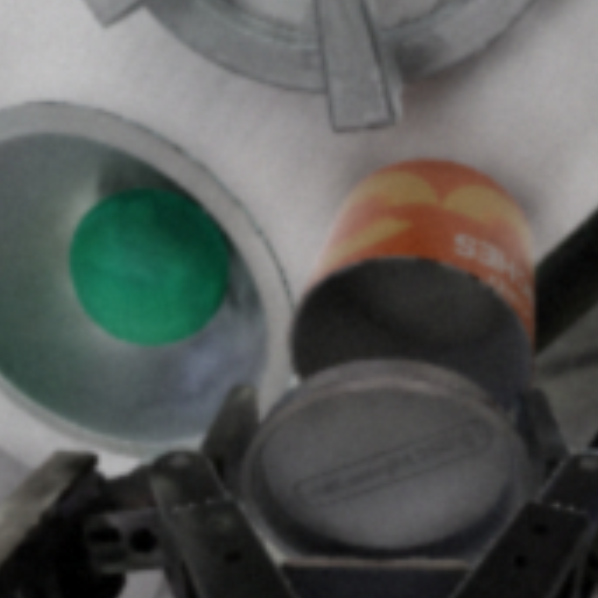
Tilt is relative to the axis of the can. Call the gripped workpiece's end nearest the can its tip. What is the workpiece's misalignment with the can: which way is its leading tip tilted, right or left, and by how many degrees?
Left, 8.4 degrees
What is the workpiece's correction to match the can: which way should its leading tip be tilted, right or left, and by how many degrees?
Right, 8.4 degrees
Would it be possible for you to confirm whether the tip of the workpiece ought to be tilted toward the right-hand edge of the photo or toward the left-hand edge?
It ought to be tilted toward the right-hand edge.
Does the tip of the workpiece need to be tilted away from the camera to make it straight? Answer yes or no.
no
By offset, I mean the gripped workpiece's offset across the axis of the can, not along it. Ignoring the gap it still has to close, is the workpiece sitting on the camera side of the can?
No
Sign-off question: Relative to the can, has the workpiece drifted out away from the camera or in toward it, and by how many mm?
Out away from the camera, 4 mm
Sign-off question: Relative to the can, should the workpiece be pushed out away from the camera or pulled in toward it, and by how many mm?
In toward the camera, 4 mm
